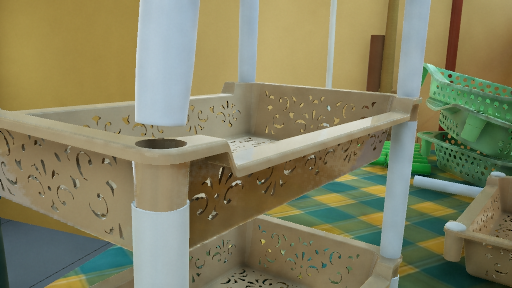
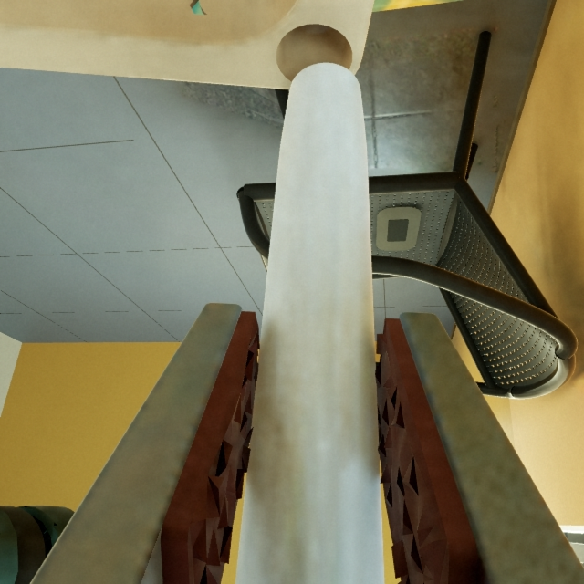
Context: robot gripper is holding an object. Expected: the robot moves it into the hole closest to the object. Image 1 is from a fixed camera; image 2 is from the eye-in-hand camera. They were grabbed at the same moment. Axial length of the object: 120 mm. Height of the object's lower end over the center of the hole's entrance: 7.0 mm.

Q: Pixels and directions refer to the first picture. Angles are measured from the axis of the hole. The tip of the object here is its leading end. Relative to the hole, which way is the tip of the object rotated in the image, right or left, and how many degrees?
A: Left, 5 degrees

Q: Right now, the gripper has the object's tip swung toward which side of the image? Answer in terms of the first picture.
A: Left

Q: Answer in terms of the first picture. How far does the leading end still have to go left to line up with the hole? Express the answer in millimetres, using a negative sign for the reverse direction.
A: -0.2

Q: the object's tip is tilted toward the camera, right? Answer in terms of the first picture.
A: yes

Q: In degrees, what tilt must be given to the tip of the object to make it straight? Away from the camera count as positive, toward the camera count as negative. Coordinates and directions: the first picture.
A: +5°

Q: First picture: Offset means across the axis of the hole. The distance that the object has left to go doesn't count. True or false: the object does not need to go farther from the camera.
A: False

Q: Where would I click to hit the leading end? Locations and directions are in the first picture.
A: [160, 123]

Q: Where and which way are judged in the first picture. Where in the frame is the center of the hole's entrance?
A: [161, 143]

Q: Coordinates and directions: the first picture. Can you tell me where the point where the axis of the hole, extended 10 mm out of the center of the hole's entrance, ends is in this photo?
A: [161, 112]

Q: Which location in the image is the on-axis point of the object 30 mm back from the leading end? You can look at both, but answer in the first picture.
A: [168, 22]

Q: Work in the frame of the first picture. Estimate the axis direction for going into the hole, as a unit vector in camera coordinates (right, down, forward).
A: [-0.03, 0.98, 0.20]

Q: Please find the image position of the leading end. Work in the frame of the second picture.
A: [324, 93]

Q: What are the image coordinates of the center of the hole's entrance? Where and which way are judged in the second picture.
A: [314, 57]

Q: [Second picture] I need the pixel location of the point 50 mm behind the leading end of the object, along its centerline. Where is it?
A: [318, 293]

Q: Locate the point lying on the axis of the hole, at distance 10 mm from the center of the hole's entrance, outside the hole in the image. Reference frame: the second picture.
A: [312, 92]

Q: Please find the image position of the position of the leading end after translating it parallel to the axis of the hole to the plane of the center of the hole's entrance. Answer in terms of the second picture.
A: [325, 69]

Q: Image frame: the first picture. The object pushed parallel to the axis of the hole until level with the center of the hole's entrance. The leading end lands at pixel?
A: [160, 146]
